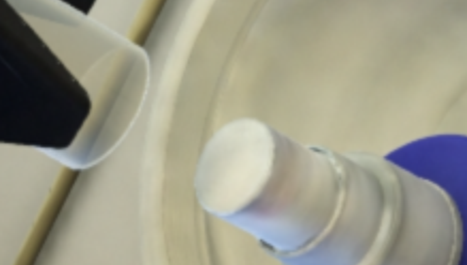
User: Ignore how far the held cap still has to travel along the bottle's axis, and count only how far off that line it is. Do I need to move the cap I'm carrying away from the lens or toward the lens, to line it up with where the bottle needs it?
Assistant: I need to move it toward the lens.
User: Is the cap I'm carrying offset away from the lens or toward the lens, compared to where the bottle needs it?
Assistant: It's offset away from the lens.
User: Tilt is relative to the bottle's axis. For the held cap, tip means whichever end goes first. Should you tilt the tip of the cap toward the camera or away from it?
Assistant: away
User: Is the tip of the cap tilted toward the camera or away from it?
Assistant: toward
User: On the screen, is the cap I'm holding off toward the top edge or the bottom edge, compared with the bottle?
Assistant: bottom
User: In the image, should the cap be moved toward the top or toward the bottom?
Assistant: Top
